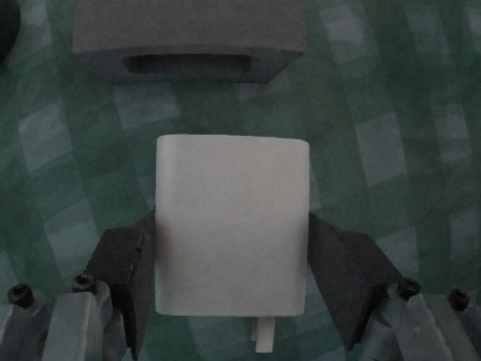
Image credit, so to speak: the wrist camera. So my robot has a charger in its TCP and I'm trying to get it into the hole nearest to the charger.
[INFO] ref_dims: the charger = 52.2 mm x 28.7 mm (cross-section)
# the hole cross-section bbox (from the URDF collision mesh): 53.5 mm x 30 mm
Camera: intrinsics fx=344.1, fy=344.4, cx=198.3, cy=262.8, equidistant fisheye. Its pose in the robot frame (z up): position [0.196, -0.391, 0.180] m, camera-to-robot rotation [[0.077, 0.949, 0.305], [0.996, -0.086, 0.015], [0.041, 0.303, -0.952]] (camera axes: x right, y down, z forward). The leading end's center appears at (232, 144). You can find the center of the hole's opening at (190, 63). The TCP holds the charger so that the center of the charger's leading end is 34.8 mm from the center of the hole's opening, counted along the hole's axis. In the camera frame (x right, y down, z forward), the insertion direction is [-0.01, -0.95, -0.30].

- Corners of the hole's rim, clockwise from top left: (118, 56), (263, 56), (249, 73), (131, 74)
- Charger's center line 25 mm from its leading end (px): (231, 212)
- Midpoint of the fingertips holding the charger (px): (229, 212)
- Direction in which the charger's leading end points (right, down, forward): [0.01, -0.99, -0.13]
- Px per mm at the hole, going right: 2.5
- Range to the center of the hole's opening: 14.8 cm
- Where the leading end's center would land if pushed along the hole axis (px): (231, 52)
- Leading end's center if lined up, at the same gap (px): (191, 145)
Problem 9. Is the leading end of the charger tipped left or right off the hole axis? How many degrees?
Right, 0.9°
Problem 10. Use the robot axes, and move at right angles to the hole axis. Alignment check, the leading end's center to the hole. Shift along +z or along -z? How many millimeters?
-z, 17.1 mm
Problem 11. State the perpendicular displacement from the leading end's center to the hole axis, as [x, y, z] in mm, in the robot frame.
[-1.0, -14.3, -17.1]
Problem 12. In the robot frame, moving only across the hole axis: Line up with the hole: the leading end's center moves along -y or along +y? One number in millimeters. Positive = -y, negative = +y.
14.3
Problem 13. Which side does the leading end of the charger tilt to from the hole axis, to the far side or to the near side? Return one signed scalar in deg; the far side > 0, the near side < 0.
10.5
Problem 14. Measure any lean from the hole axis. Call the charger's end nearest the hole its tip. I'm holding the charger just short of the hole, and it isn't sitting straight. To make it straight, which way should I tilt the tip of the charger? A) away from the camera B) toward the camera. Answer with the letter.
B
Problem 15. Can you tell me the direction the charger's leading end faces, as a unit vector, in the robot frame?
[-0.98, 0.10, -0.18]
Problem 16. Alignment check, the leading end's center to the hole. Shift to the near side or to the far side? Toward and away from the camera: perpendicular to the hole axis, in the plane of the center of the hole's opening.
Far side
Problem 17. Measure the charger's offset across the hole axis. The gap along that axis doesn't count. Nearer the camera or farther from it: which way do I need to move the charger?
Farther from it.
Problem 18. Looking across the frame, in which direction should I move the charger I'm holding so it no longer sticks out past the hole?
To the left.
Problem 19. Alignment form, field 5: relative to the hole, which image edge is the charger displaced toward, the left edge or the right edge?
Right edge
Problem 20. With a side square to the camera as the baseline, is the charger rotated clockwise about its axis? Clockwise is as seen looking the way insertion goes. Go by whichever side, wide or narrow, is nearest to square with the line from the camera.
Yes
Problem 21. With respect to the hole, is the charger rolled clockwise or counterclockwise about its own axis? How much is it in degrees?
Counterclockwise, 2.4°
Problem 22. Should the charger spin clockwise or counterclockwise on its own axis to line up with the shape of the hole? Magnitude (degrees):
Clockwise, 2.4°
